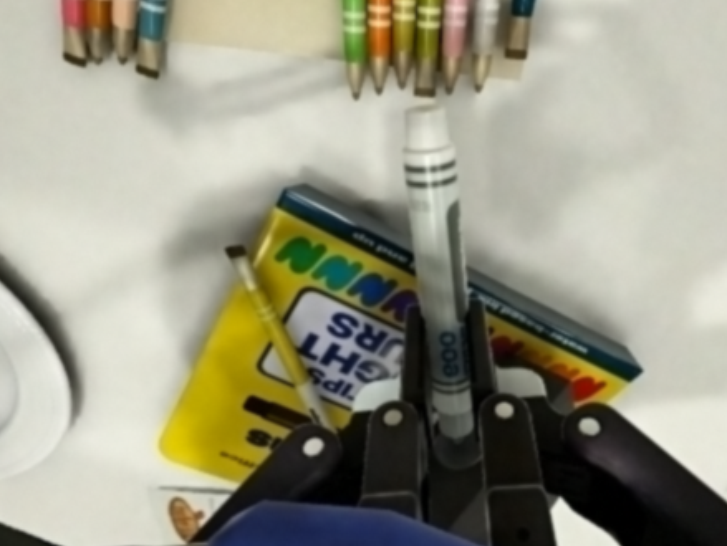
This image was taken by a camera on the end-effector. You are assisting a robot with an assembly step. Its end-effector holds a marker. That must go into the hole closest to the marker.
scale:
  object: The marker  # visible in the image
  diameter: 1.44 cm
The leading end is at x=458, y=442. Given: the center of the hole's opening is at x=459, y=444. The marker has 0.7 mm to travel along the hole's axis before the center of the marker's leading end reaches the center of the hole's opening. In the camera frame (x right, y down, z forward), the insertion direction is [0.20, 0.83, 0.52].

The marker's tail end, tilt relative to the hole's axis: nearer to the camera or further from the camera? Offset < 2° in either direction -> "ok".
Further
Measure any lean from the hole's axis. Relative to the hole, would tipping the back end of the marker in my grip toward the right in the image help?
No
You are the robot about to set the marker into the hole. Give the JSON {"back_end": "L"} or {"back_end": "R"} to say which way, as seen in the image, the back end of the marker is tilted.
{"back_end": "R"}
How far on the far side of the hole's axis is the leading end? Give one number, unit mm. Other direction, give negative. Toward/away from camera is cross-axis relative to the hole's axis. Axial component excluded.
0.5
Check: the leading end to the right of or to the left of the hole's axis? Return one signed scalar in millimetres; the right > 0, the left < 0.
-0.3
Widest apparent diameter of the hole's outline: 50 px
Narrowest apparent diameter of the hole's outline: 42 px
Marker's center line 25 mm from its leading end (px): x=452, y=383
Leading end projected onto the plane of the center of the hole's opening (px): x=458, y=443
